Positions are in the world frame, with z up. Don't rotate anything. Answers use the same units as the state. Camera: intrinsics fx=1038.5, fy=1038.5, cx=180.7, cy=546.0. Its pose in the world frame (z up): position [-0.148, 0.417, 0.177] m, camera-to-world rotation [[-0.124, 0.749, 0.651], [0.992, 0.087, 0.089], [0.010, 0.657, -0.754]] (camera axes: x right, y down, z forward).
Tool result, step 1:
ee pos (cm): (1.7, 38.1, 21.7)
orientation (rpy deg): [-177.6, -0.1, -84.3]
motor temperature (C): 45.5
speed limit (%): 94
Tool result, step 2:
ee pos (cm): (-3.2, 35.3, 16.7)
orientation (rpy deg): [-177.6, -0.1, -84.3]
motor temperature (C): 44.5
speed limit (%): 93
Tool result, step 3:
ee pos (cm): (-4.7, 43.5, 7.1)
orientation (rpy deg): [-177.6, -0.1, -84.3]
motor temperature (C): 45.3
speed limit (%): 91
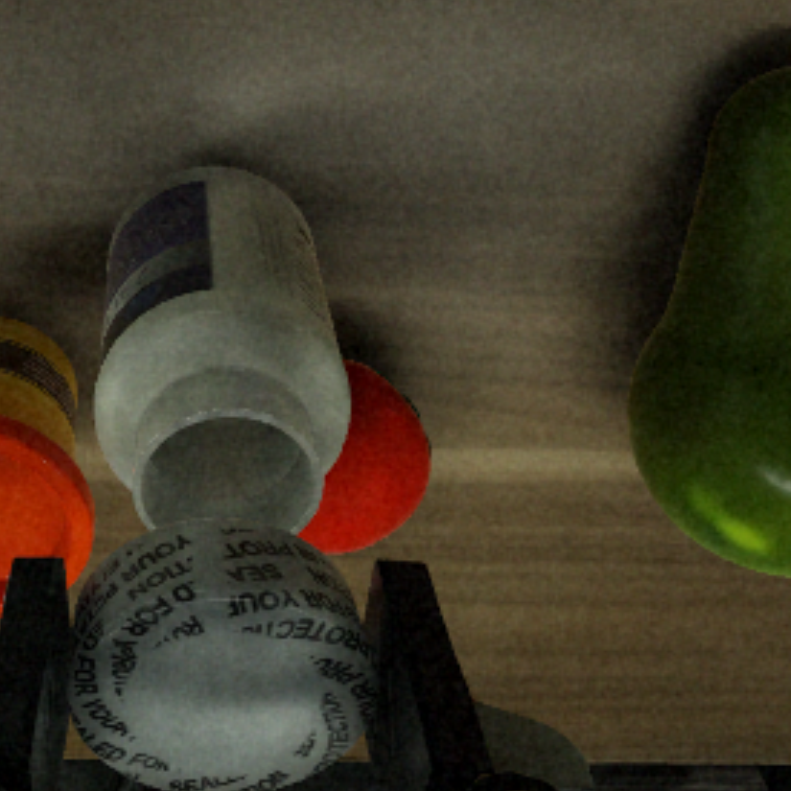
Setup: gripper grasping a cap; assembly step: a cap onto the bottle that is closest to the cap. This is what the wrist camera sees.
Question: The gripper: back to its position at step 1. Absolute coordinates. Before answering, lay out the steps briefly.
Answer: Now at (-4.7, 43.5, 7.1)
Move by (6.4, -5.4, 14.6)
x: -4.7 + 6.4 = 1.7
y: 43.5 - 5.4 = 38.1
z: 7.1 + 14.6 = 21.7
=> (1.7, 38.1, 21.7)

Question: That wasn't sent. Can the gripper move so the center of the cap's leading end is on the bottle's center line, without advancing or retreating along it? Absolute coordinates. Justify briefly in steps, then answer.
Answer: Now at (-4.7, 43.5, 7.1)
Move by (0.1, 0.4, 0.0)
x: -4.7 + 0.1 = -4.6
y: 43.5 + 0.4 = 43.9
z: 7.1 + 0.0 = 7.1
=> (-4.6, 43.9, 7.1)

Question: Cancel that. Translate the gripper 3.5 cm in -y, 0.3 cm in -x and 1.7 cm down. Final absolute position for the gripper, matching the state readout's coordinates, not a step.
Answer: (-5.0, 40.0, 5.4)
